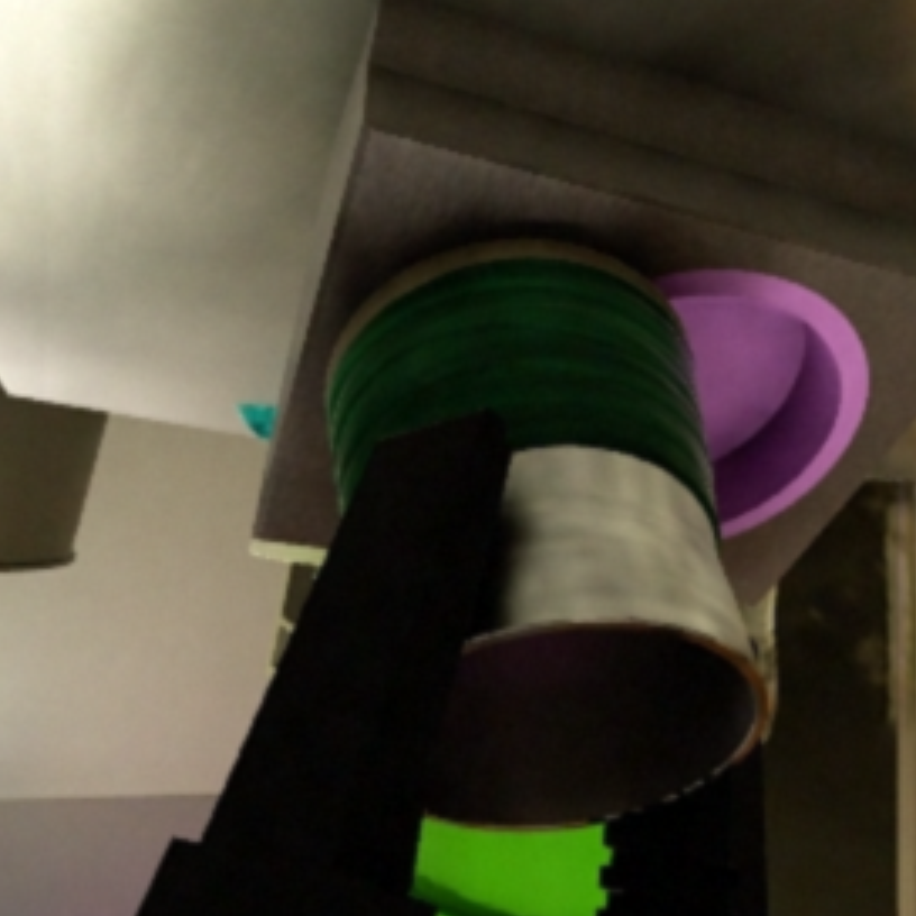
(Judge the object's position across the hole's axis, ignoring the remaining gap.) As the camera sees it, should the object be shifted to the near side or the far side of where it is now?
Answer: the far side
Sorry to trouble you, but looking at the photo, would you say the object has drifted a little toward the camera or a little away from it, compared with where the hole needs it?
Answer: toward
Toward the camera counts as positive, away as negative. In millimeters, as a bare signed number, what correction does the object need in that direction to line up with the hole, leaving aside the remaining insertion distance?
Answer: -25.0
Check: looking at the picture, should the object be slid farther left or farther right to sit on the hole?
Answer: Farther right
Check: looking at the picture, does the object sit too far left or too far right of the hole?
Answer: Too far left
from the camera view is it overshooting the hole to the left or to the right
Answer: to the left
